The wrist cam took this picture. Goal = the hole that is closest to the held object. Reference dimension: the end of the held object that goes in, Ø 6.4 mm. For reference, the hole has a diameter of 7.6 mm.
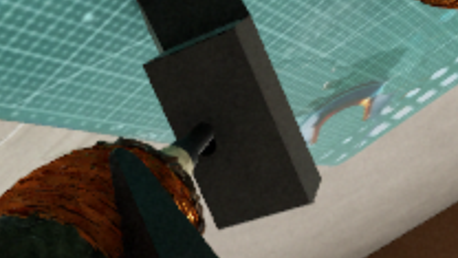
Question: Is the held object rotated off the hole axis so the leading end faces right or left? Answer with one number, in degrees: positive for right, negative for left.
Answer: -2
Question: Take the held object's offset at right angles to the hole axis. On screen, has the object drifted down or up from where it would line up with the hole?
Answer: Up
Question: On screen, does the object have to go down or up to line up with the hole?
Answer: Down
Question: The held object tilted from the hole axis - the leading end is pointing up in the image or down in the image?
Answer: down
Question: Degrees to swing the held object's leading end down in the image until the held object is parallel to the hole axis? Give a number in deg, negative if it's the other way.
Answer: -3
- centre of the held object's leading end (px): (204, 131)
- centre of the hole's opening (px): (204, 144)
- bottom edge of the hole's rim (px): (204, 155)
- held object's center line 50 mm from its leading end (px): (150, 190)
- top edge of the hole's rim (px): (204, 133)
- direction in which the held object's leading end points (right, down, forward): [0.29, -0.23, 0.93]
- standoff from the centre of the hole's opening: 1.7 mm
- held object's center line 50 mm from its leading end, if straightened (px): (143, 199)
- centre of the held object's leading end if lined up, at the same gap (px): (203, 146)
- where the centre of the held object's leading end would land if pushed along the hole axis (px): (206, 129)
